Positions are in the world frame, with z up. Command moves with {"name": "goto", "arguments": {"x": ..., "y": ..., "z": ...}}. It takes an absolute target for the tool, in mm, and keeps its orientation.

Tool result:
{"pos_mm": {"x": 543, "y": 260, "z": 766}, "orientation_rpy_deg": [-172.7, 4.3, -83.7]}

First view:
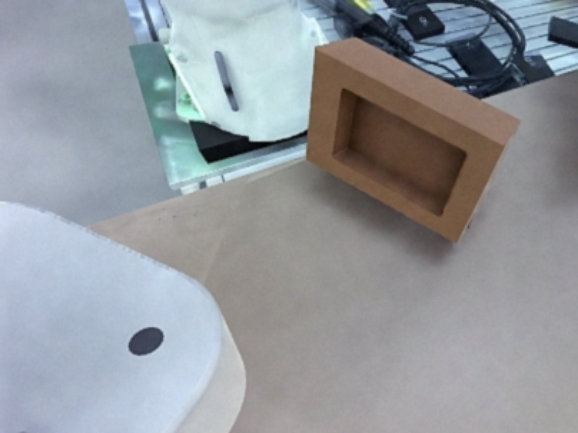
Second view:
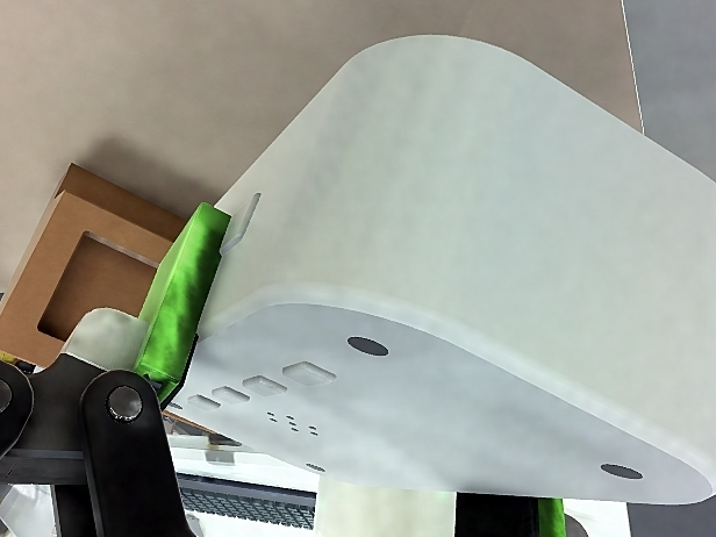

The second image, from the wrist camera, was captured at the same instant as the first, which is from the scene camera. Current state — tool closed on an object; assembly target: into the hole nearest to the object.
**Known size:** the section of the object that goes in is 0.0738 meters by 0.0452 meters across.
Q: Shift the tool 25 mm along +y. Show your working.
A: Now at {"x": 543, "y": 260, "z": 766}
Move by {"x": 0, "y": 25, "z": 0}
x: 543 + 0 = 543
y: 260 + 25 = 285
z: 766 + 0 = 766
Answer: {"name": "goto", "arguments": {"x": 543, "y": 285, "z": 766}}
